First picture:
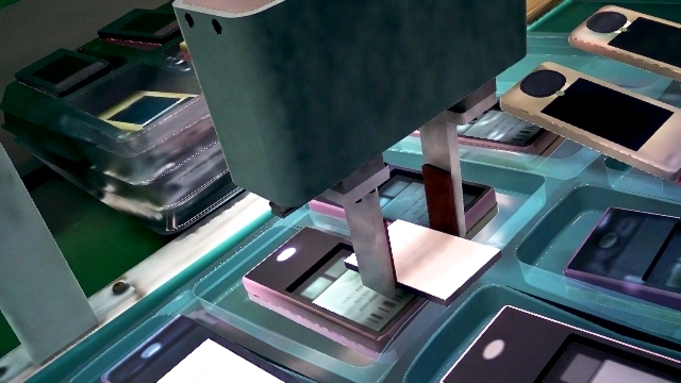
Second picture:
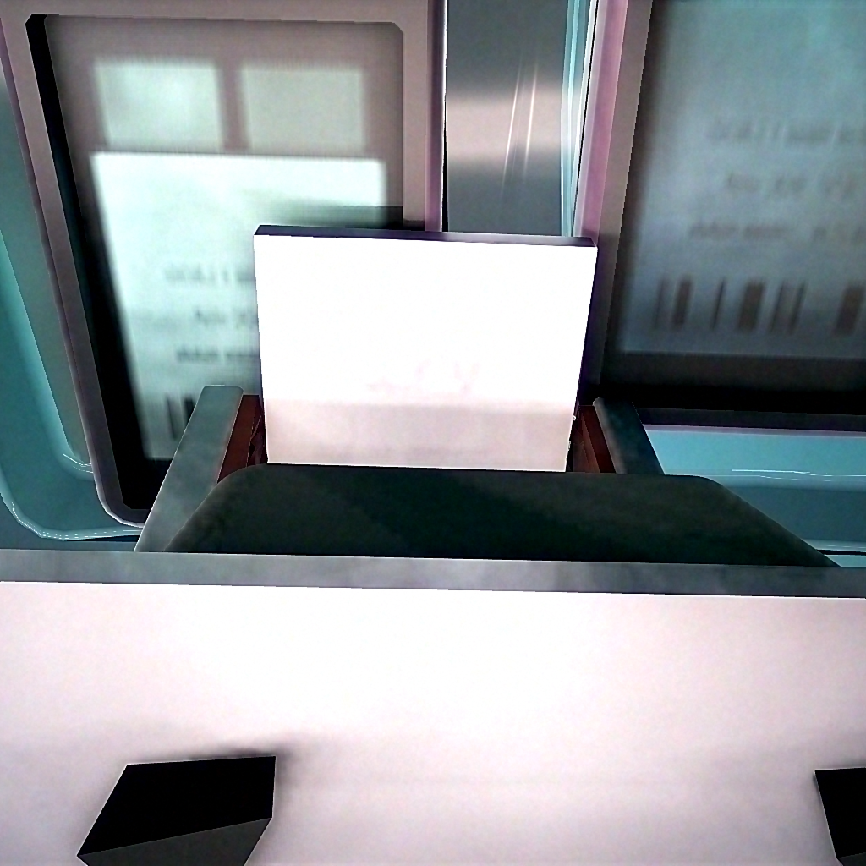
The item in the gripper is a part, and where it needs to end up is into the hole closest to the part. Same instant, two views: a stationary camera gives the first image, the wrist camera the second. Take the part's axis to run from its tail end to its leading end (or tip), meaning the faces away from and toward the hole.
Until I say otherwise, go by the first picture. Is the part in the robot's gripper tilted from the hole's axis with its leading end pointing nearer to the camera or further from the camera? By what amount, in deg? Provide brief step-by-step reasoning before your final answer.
If it were straight, the part would be seen about 53° from end-on
It's seen about 56° from end-on
Its tail end leans 56 - 53 = 3° further from the camera, so its leading end points nearer to the camera
Answer: 3° nearer
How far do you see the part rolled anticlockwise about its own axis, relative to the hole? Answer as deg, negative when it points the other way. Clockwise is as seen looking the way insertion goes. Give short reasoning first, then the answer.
Across its leading end, its midline runs from (392, 286) to (447, 240)
Matched to the hole, that would run from (393, 286) to (446, 240)
So it's rolled about 1° clockwise
Answer: -1
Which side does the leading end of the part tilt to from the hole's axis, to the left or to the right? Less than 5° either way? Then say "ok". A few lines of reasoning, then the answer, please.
Leading end at (421, 262)
10 mm back along its center line: (416, 246)
If it were straight, that would be at (416, 246)
The difference has a component of 0.7 px to the right
At about 2.07 px/mm, that's 0.7 / 2.07 = 0.3 mm
Its tail end leans asin(0.3 / 10) = 2° that way, so its leading end points to the left
Answer: ok
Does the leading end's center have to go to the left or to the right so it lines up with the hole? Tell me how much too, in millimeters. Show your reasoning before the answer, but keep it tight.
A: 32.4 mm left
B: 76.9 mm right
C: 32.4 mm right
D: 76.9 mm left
Leading end at (421, 262), hole at (358, 283)
Gap along the axis ≈ 2.2 mm
Pushed straight in, it lands at (422, 266)
Its miss has a component of 65.7 px to the right
Scale that way ≈ 2.03 px/mm
Offset = 65.7 / 2.03 = 32.4 mm
Answer: A
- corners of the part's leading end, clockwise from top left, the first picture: (345, 268), (399, 226), (502, 257), (447, 307)
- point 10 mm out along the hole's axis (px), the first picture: (352, 267)
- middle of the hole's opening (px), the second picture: (242, 303)
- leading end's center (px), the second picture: (416, 459)
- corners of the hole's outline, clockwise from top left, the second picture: (21, 9), (407, 19), (404, 519), (122, 509)
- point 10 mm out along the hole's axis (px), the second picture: (224, 333)
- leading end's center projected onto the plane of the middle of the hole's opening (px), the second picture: (417, 451)
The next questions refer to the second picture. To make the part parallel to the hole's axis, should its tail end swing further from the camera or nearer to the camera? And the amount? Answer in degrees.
2° further
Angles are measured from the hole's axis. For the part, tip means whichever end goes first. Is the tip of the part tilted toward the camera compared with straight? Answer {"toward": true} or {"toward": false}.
{"toward": false}
